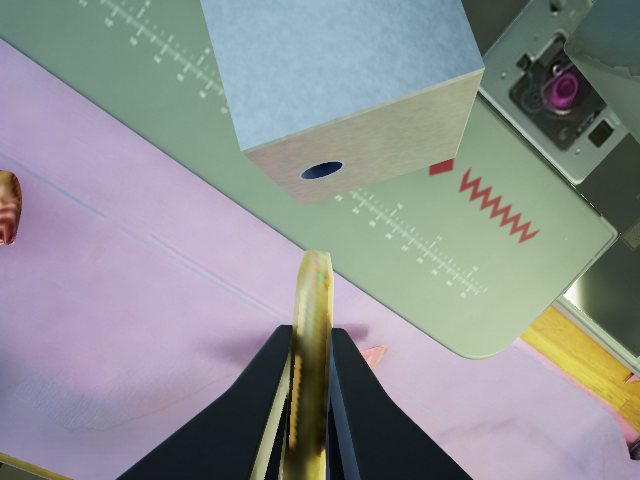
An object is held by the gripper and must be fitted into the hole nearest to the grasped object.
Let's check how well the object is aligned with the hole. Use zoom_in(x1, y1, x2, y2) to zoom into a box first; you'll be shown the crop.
zoom_in(120, 70, 470, 420)
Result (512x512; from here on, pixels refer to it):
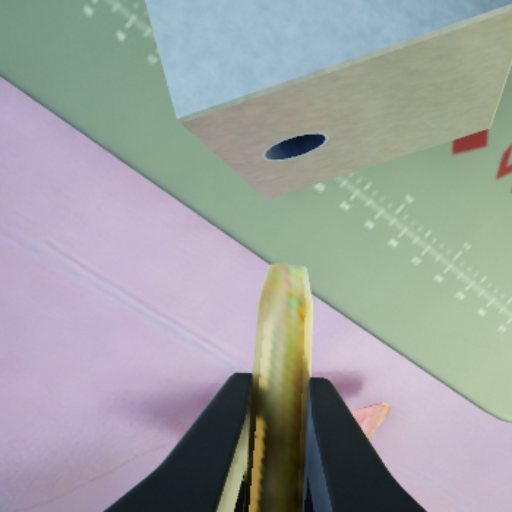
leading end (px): [288, 261]
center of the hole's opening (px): [295, 147]
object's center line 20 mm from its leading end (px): [280, 390]
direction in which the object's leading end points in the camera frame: [0.06, -0.99, 0.16]
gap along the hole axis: 17.9 mm
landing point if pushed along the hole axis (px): [258, 156]
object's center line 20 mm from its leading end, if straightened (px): [323, 385]

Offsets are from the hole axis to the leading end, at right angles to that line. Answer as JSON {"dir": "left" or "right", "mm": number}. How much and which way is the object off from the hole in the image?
{"dir": "left", "mm": 6.2}

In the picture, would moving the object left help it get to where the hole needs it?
No

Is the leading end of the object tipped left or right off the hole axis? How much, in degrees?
19° right
